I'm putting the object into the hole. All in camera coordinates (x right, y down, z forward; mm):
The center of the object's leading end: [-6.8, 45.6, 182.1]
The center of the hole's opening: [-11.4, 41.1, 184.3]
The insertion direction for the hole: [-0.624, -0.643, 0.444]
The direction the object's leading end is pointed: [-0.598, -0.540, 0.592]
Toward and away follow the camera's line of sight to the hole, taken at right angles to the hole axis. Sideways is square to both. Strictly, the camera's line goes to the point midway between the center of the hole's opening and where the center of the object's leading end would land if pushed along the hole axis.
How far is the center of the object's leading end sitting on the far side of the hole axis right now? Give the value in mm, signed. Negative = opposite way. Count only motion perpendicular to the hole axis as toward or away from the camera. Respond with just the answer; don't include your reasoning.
0.7
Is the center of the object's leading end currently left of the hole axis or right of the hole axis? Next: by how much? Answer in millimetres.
right, 0.4 mm
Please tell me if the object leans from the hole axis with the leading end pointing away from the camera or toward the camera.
away
